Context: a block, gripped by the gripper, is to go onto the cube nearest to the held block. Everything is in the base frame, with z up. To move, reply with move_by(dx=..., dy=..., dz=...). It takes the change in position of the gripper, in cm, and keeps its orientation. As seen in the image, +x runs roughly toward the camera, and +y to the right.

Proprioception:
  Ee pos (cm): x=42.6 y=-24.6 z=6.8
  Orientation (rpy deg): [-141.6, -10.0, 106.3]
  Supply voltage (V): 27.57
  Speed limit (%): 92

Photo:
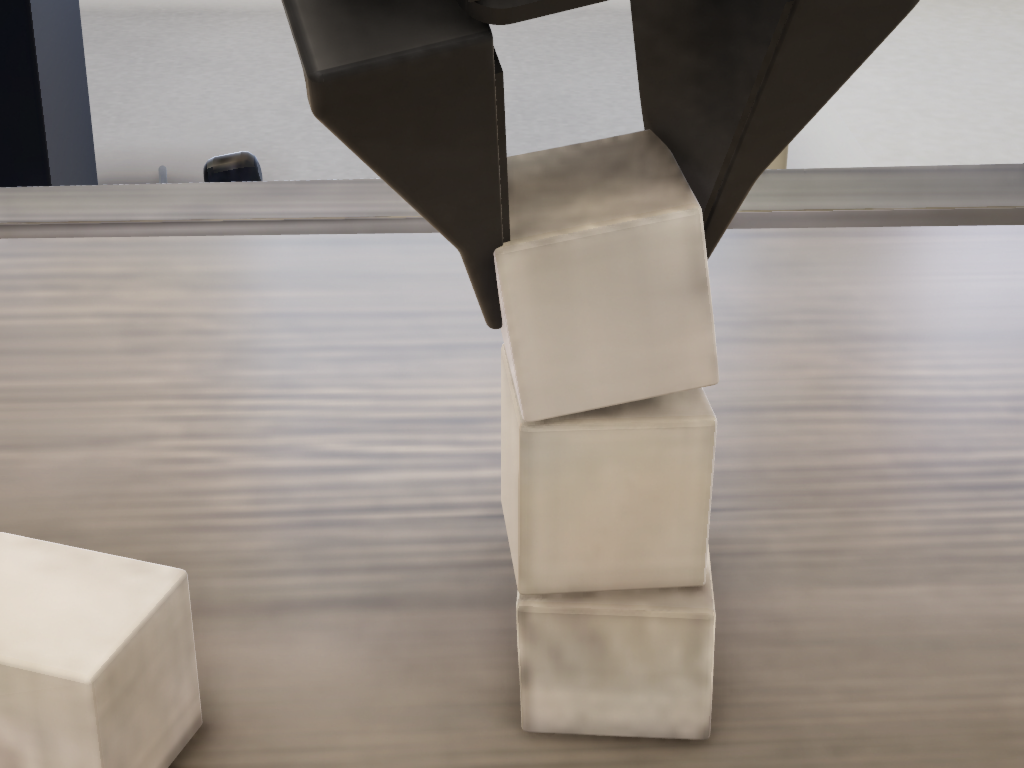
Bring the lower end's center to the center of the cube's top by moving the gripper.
move_by(dx=-0.1, dy=0.0, dz=-0.4)
